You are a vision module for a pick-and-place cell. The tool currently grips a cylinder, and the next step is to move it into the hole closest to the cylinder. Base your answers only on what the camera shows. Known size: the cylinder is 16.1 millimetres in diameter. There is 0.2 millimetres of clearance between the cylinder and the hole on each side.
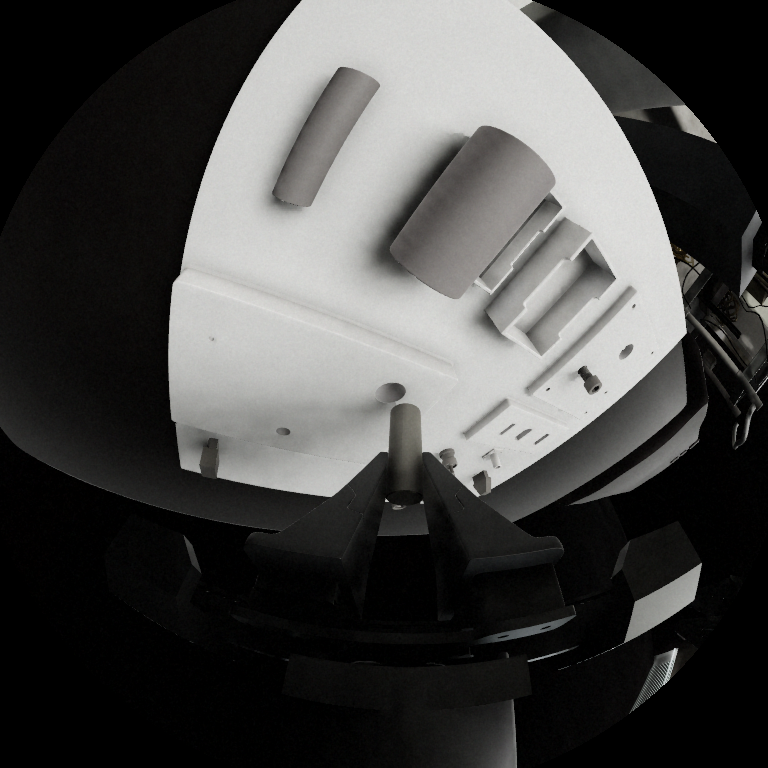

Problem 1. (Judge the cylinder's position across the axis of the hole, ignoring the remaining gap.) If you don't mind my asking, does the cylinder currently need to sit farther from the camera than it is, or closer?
closer

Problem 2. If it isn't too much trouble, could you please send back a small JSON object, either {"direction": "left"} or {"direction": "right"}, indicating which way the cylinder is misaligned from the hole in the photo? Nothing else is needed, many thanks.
{"direction": "right"}

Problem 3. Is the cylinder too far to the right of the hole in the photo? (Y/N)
Y

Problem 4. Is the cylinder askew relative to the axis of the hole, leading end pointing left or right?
right

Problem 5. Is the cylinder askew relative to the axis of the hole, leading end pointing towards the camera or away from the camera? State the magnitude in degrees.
6° away

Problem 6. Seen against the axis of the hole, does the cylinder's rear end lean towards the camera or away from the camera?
towards
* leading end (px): [405, 412]
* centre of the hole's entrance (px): [390, 393]
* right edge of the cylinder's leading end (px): [420, 411]
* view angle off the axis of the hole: 50°
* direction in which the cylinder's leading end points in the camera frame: [0.05, -0.68, 0.73]
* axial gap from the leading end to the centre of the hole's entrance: 12.2 mm
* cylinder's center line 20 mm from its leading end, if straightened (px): [412, 445]
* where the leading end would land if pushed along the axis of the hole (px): [401, 395]
